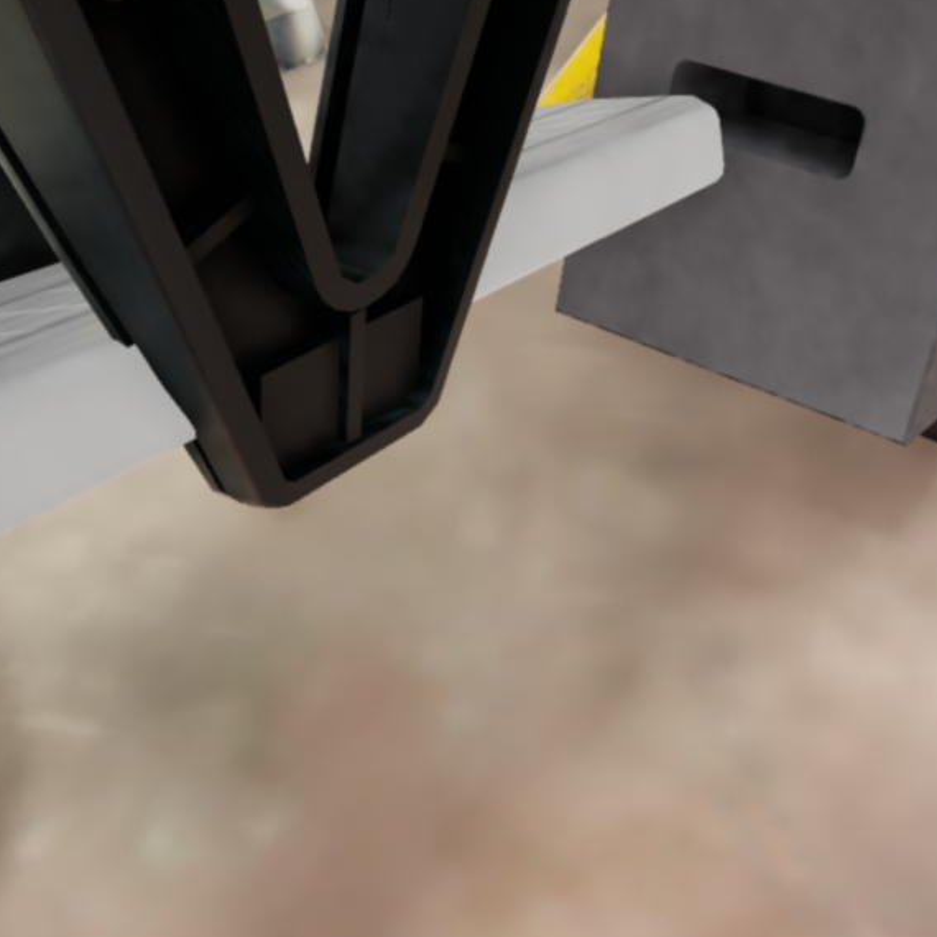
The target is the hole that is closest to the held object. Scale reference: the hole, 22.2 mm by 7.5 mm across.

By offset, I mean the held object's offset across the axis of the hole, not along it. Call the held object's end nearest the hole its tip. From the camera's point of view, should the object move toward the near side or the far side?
Toward the far side.
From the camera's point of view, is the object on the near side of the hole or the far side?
The near side.
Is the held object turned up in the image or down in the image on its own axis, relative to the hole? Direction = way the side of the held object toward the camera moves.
up
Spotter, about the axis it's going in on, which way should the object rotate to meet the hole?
Clockwise
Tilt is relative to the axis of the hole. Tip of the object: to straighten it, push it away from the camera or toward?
Away
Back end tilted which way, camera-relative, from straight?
Away from the camera.
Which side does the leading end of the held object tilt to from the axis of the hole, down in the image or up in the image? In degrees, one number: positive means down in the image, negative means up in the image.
-6
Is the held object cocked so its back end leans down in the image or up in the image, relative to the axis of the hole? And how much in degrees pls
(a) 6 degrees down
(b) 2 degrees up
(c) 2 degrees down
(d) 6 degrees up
a
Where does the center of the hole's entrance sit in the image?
(760, 118)
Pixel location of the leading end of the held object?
(644, 132)
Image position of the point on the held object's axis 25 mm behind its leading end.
(461, 205)
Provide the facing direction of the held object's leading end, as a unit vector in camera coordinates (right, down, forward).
[0.54, -0.40, 0.74]
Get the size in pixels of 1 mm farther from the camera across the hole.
8.8
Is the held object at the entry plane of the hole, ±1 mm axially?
no
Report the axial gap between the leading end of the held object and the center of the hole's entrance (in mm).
28.1
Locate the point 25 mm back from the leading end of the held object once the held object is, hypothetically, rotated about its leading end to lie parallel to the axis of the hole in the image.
(474, 164)
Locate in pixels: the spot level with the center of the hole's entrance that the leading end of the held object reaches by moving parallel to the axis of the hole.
(774, 107)
